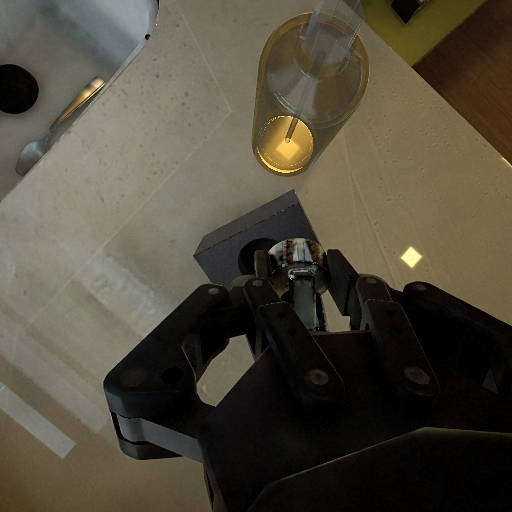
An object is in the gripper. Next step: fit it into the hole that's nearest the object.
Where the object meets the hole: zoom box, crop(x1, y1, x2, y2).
crop(150, 160, 370, 380)
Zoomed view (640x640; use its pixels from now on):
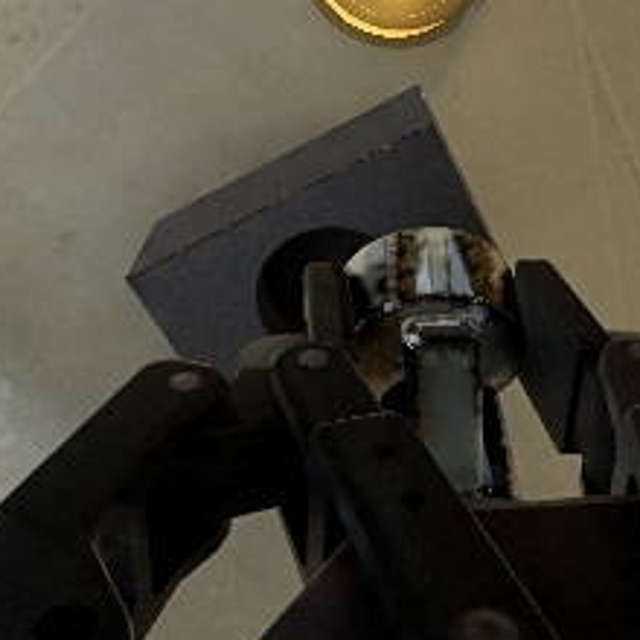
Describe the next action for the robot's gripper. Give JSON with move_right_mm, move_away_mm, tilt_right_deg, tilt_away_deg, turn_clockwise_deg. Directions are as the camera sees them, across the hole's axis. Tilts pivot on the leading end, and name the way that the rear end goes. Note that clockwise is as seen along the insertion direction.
{"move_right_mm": -20.3, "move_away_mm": 13.1, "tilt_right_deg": 1, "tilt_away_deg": -21, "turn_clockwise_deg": 0}
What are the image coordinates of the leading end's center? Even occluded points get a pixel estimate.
(423, 288)
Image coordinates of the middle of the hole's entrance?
(331, 298)
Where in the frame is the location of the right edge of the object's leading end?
(512, 283)
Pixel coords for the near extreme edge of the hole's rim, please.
(324, 227)
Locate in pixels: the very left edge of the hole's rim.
(255, 303)
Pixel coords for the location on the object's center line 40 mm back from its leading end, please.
(442, 457)
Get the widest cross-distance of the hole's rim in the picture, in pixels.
153 px
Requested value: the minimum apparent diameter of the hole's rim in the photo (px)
136 px
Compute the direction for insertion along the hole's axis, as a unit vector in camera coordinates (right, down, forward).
[0.04, -0.43, 0.90]
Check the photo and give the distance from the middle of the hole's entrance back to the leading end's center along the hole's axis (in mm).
25.2 mm
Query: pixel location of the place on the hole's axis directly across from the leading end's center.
(330, 350)
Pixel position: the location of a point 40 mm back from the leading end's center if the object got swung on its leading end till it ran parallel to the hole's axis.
(444, 395)
